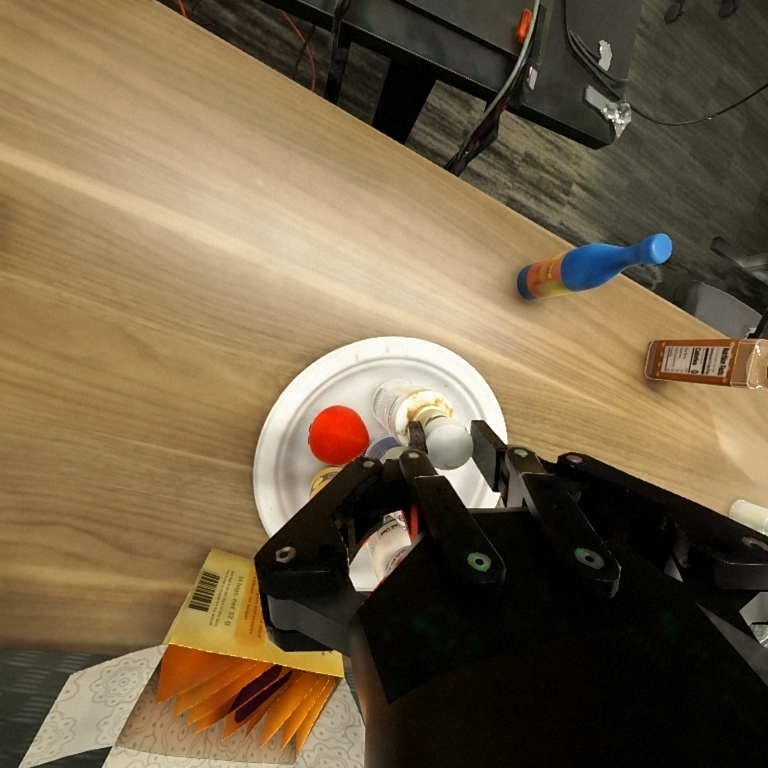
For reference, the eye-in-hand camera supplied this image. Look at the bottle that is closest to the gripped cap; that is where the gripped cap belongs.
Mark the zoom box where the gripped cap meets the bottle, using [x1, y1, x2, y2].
[390, 400, 490, 500]
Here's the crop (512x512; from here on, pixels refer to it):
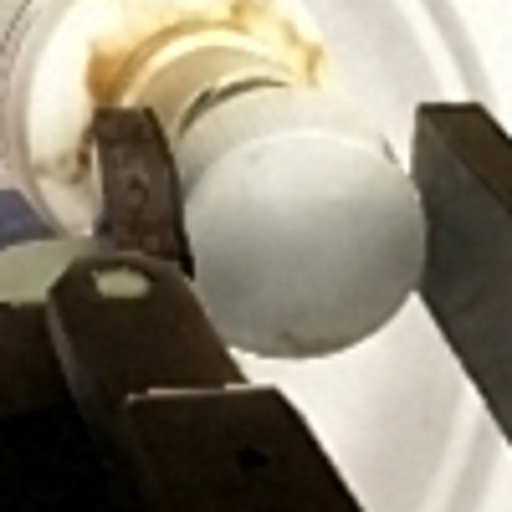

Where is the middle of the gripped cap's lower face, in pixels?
[278, 200]

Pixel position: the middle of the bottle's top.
[252, 161]

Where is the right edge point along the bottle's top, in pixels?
[340, 154]

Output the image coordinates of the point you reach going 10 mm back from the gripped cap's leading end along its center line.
[299, 243]

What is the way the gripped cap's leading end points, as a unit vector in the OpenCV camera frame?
[-0.02, -0.27, 0.96]

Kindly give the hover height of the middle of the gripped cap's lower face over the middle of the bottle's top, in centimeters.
0.54 cm

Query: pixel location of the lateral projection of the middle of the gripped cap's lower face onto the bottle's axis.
[273, 175]

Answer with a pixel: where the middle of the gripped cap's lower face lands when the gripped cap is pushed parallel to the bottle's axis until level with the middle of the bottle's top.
[258, 185]

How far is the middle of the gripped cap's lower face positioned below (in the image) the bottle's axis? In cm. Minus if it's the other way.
0.29

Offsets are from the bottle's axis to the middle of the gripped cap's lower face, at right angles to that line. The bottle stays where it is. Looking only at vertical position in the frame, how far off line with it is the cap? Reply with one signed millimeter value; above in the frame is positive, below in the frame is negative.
-2.9 mm

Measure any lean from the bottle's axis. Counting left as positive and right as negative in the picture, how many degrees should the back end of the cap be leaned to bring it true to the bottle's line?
-13°

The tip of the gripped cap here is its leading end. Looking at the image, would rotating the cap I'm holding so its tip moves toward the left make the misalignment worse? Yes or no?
No

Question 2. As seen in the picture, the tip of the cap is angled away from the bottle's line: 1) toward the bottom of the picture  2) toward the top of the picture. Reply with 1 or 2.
2

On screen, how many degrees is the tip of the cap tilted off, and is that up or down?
8°, up
